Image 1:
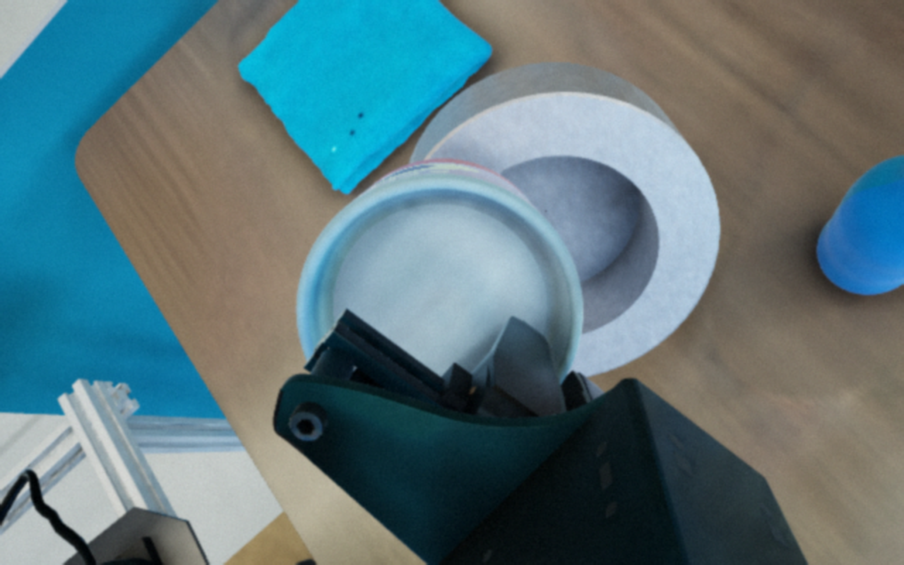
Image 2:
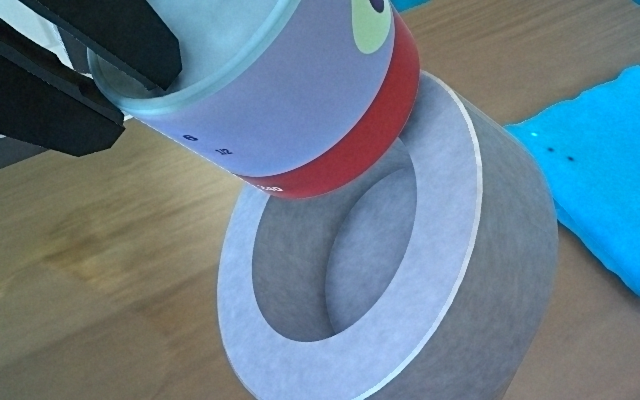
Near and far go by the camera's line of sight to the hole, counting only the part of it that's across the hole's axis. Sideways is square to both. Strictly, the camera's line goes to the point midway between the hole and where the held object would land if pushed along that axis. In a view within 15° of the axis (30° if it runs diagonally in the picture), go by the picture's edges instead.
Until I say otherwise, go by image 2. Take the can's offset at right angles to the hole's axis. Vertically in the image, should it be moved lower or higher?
Lower
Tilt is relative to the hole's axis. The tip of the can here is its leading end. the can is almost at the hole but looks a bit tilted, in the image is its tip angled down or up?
its tip is angled down.
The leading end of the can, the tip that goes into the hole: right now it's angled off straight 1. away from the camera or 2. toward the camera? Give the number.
1
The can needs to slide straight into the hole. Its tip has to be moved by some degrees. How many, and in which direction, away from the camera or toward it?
14 degrees, toward the camera.
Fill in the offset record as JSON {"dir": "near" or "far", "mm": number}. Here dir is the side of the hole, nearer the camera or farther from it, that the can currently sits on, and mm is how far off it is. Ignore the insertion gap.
{"dir": "far", "mm": 14.8}
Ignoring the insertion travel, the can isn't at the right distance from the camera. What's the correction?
Bring it closer to the camera.
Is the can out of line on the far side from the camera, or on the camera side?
On the far side from the camera, 14.8 mm.
